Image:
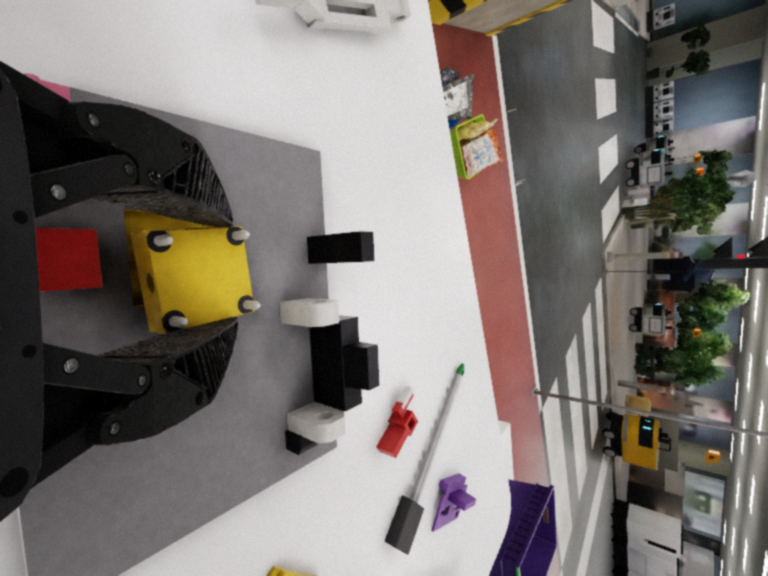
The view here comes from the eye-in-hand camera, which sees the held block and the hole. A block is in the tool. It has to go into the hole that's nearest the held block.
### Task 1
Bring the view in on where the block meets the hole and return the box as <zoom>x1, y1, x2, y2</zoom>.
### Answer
<zoom>60, 190, 310, 440</zoom>
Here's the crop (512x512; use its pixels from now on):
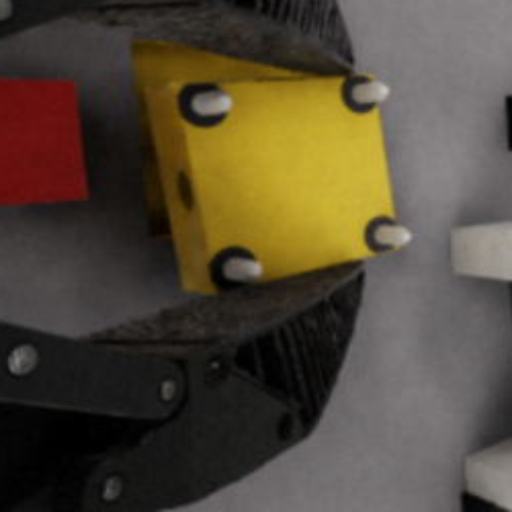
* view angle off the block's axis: 23.4°
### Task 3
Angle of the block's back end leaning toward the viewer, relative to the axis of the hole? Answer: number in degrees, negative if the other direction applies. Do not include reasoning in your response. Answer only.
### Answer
-0.6
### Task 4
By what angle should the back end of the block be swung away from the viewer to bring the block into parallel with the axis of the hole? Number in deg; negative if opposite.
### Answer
-0.6
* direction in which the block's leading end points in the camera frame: [-0.78, -0.01, 0.62]
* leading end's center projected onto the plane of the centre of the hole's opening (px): [249, 176]
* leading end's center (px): [264, 176]
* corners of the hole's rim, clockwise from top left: [128, 36], [330, 49], [344, 219], [149, 242]
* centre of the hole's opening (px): [247, 137]
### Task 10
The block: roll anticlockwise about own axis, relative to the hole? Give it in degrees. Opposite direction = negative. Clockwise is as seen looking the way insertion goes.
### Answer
4.5
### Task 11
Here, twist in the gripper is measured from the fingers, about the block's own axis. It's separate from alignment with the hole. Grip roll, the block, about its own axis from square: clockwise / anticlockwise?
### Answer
anticlockwise
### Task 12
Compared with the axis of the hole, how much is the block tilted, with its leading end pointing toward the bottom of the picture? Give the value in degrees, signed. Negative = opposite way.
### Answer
0.6
